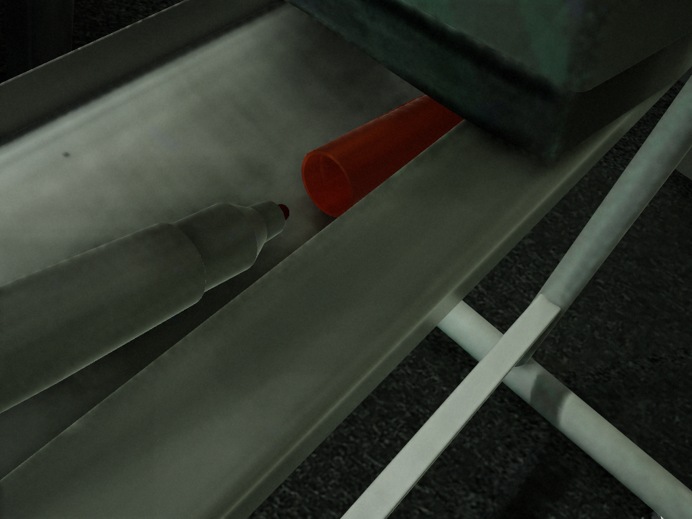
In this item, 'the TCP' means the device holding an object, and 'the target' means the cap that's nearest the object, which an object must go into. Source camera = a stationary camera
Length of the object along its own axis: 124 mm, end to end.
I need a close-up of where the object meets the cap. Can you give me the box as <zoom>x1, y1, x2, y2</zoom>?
<zoom>130, 40, 430, 340</zoom>
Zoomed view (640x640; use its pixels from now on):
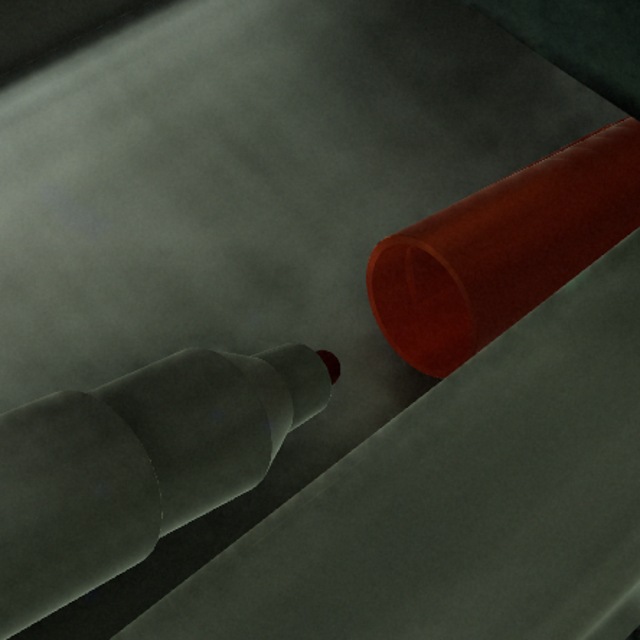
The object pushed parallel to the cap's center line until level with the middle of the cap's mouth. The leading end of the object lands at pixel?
(451, 298)
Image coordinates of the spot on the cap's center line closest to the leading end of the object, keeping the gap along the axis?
(303, 371)
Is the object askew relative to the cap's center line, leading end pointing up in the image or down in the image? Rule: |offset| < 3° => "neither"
neither
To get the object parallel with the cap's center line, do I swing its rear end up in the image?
No
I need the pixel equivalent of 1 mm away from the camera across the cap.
6.0
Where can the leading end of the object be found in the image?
(333, 363)
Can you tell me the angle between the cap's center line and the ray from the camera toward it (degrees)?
52.1
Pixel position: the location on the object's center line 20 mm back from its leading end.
(182, 436)
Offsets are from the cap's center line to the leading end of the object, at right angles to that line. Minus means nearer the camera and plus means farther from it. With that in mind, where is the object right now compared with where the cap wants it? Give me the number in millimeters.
-5.2 mm
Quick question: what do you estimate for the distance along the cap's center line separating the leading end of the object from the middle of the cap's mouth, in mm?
16.5
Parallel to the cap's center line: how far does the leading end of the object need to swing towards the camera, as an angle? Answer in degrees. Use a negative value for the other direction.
+7.9
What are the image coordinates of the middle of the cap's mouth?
(420, 307)
